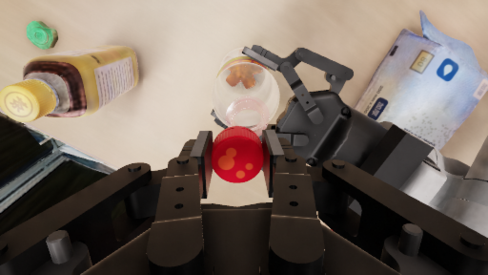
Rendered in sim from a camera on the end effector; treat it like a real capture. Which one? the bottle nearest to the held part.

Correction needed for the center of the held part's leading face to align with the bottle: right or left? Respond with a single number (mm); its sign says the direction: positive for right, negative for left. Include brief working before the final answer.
Leading end at (237, 149), bottle at (248, 124)
Gap along the axis ≈ 32.8 mm
Pushed straight on, it lands at (236, 129)
Its miss has a component of 12.1 px left
Scale that way ≈ 1.43 px/mm
Offset = 12.1 / 1.43 = 8.5 mm
=> +8.5
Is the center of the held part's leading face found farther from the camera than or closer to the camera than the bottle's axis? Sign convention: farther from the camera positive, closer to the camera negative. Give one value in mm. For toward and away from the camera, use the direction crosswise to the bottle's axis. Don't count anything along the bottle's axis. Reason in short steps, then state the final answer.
Leading end at (237, 149), bottle at (248, 124)
Gap along the axis ≈ 32.8 mm
Pushed straight on, it lands at (236, 129)
Its miss has a component of 3.7 px farther from the camera
Scale that way ≈ 1.34 px/mm
Offset = 3.7 / 1.34 = 2.8 mm
=> +2.8
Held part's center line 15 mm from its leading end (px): (237, 160)
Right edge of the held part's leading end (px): (262, 146)
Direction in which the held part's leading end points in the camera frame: [-0.04, -0.37, 0.93]
